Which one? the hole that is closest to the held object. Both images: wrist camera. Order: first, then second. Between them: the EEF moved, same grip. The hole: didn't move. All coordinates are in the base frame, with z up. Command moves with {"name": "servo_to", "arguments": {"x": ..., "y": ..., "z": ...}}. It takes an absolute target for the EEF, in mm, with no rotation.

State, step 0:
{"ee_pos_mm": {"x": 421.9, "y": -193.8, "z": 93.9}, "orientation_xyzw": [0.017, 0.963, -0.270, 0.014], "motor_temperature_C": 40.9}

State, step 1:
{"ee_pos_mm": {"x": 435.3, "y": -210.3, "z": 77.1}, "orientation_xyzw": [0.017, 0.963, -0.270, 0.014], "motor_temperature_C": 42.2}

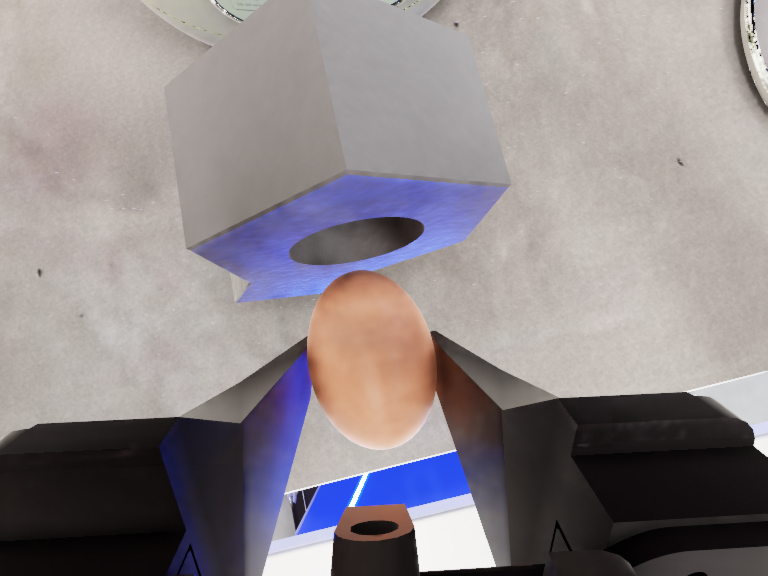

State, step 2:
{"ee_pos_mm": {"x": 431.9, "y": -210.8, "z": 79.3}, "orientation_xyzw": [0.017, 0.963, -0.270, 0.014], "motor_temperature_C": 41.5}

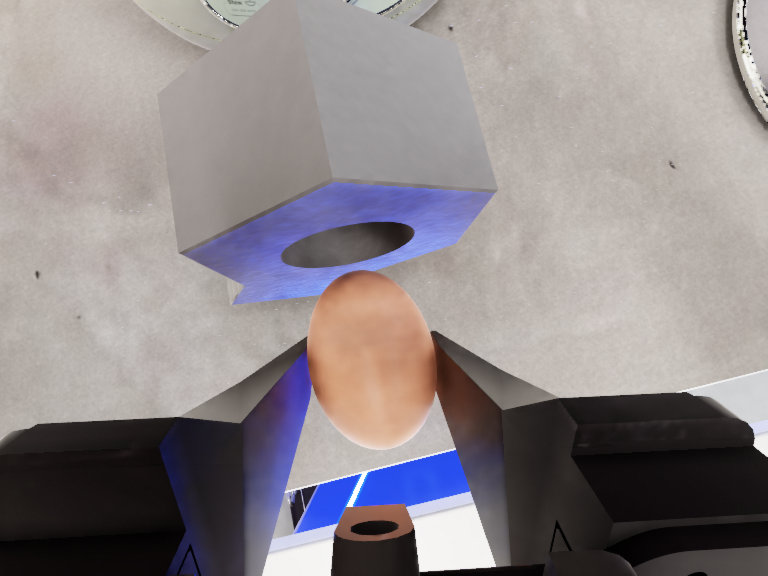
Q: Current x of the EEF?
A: 431.9
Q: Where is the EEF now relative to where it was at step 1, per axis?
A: {"x": -3.4, "y": -0.5, "z": 2.2}
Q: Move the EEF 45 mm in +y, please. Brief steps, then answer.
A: Now at {"x": 431.9, "y": -210.8, "z": 79.3}
Move by {"x": 0.0, "y": 45.0, "z": 0.0}
x: 431.9 + 0.0 = 431.9
y: -210.8 + 45.0 = -165.8
z: 79.3 + 0.0 = 79.3
=> {"name": "servo_to", "arguments": {"x": 431.9, "y": -165.8, "z": 79.3}}
